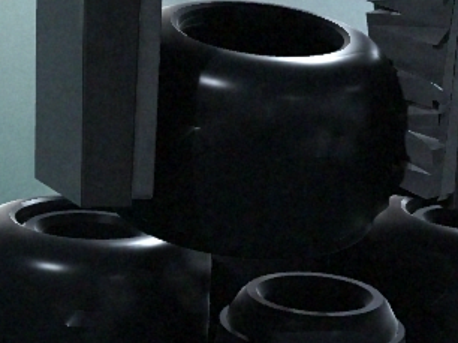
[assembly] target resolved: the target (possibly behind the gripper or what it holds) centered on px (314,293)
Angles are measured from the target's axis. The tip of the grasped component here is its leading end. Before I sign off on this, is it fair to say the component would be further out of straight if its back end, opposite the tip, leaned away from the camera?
No

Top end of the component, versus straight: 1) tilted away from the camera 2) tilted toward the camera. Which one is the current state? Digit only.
2

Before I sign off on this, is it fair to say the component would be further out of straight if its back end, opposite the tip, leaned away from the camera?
No

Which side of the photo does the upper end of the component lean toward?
The right.

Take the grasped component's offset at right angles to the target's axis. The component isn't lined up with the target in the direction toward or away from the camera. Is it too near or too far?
Too near

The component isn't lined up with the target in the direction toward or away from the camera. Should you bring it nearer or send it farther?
Farther

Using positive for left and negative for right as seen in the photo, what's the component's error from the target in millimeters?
+11.7 mm

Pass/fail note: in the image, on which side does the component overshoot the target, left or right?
Left

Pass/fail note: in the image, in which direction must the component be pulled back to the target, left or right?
Right
